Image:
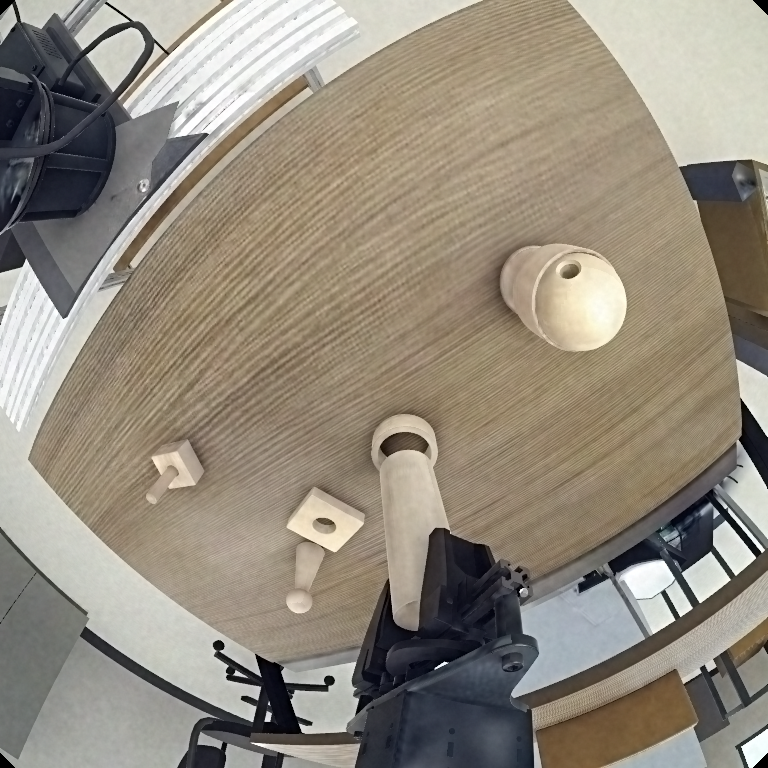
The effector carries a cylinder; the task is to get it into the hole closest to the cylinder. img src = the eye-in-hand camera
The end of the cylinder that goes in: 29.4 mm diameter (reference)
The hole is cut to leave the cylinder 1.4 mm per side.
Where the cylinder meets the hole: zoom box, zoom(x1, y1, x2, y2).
zoom(260, 390, 500, 630)
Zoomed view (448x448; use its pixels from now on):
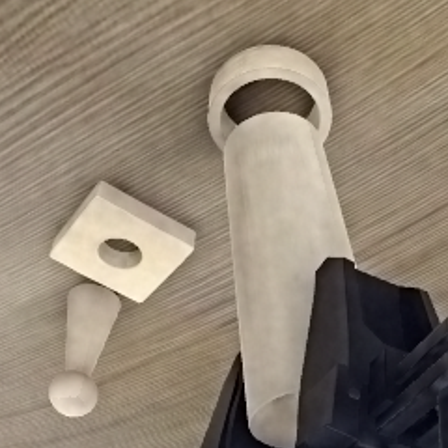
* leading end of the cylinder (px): (272, 149)
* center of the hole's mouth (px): (270, 121)
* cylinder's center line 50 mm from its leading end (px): (296, 278)
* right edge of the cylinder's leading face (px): (321, 144)
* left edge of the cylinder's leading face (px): (223, 154)
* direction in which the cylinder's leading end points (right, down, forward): [-0.07, -0.44, 0.90]
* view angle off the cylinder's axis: 40.0 degrees
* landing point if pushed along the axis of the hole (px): (270, 107)
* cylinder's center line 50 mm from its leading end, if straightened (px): (278, 272)
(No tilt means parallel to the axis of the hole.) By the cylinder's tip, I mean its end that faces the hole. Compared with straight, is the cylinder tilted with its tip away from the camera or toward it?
It's tilted with its tip toward the camera.
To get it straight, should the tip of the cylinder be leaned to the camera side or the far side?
Lean it 3.0° to the far side.
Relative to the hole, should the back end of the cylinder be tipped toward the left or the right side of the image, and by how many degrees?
Toward the left side, 4.9 degrees
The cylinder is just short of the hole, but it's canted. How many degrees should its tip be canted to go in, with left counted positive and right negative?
-4.9°
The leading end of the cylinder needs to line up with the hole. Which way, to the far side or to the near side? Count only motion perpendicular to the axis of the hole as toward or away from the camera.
far side
